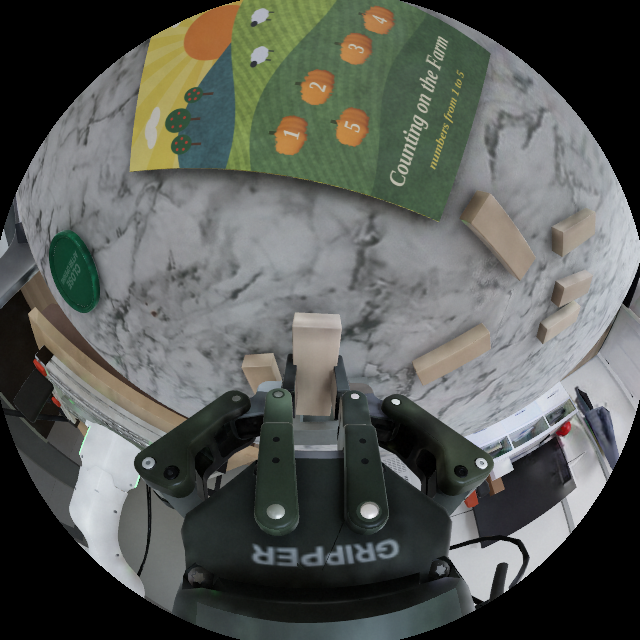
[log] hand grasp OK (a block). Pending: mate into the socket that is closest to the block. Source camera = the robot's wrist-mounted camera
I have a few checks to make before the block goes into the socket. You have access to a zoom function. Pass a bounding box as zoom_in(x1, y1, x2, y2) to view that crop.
zoom_in(210, 260, 410, 460)
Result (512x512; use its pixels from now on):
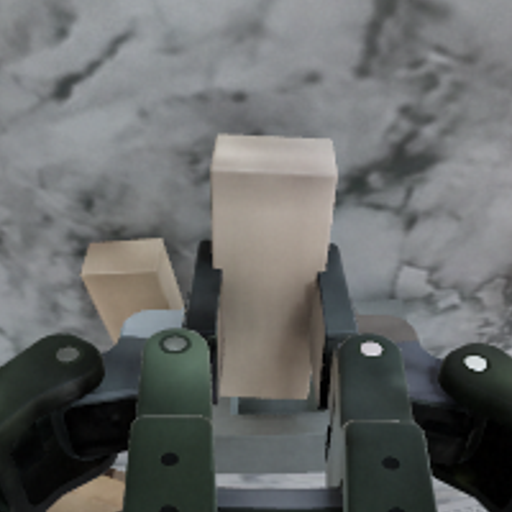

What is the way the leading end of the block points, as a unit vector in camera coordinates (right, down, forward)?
[-0.05, 0.86, 0.51]

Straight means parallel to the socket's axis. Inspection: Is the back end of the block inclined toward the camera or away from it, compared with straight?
The back end is inclined 4° away from the camera.

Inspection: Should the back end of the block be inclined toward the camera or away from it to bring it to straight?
The back end should be inclined 4° toward the camera.

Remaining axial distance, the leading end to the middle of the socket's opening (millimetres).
16 mm

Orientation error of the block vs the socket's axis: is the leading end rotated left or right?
Left

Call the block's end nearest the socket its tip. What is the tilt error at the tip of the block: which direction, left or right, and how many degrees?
Left, 8°

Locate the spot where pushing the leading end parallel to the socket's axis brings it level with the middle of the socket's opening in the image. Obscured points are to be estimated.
[268, 405]

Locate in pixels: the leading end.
[263, 379]

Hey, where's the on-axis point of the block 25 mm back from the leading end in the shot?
[265, 321]

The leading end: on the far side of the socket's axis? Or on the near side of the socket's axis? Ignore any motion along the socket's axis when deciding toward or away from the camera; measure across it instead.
Near side

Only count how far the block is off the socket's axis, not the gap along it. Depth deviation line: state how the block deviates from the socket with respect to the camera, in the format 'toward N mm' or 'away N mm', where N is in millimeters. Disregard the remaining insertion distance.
toward 6 mm

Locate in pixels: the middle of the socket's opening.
[278, 388]
